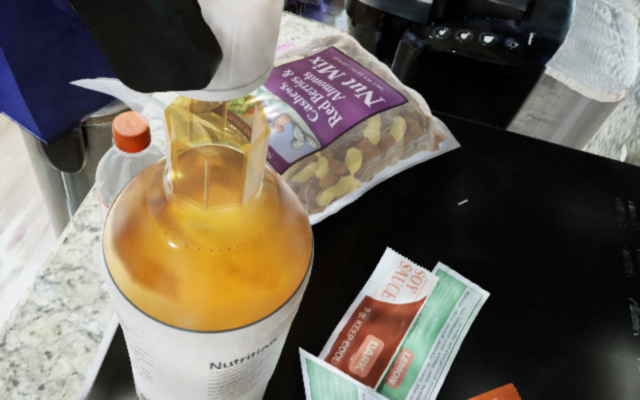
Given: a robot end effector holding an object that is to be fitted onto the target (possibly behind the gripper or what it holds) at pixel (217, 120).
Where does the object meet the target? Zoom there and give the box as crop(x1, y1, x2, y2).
crop(90, 0, 360, 270)
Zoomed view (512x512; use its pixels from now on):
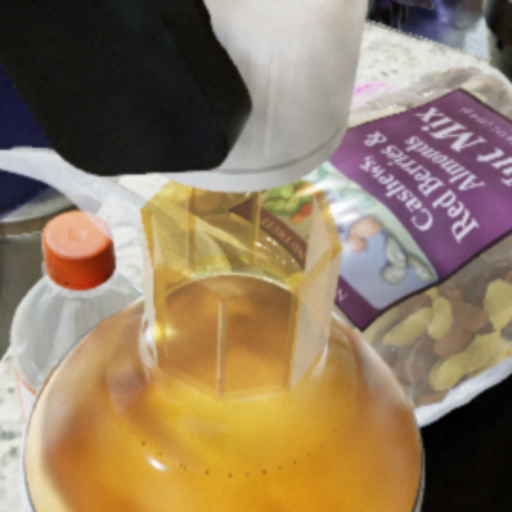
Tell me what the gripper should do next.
Tilt the object's upper end 3° to the far side, pivoting on its lower end. Shift the object 2.9 mm right and 8.5 mm to the near side. Then push it straight on.
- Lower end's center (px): (224, 96)
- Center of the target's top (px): (242, 227)
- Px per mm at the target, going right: 8.0
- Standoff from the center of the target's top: 13.7 mm
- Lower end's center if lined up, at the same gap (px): (247, 147)
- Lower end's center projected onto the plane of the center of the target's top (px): (222, 178)
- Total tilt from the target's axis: 3°
